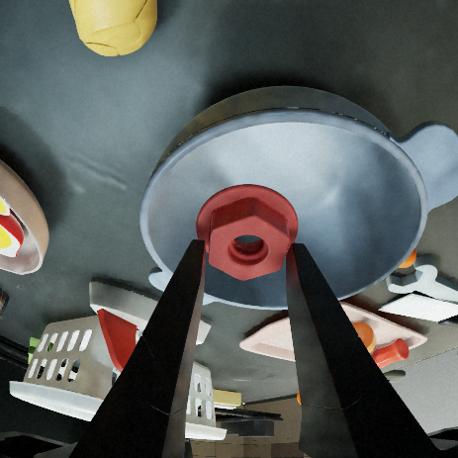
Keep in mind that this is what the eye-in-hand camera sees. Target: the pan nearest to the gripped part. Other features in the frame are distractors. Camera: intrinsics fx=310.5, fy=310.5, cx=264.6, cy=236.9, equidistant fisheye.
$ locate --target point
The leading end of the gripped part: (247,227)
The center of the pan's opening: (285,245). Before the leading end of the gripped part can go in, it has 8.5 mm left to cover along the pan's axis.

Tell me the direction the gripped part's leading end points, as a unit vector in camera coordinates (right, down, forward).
[-0.07, -0.63, 0.77]

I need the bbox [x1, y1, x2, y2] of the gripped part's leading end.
[196, 182, 297, 263]

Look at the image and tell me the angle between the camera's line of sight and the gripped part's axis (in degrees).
37 deg

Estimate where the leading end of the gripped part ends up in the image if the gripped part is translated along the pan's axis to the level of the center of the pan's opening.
(247,209)

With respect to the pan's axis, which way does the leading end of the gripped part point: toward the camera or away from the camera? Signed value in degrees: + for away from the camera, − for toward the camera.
11

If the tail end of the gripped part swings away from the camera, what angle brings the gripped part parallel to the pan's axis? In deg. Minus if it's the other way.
11

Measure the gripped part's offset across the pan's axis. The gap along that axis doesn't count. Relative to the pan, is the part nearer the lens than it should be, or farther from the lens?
Nearer

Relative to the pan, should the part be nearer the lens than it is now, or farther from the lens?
Farther

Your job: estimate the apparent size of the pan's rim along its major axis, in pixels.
272 px

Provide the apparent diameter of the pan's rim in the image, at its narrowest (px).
183 px

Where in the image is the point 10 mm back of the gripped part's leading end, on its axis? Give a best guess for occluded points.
(247,246)

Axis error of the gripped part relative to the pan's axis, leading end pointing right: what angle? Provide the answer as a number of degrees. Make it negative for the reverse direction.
-3

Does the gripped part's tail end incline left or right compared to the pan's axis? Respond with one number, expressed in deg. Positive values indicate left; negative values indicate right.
-3

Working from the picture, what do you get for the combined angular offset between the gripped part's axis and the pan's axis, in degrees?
11 deg
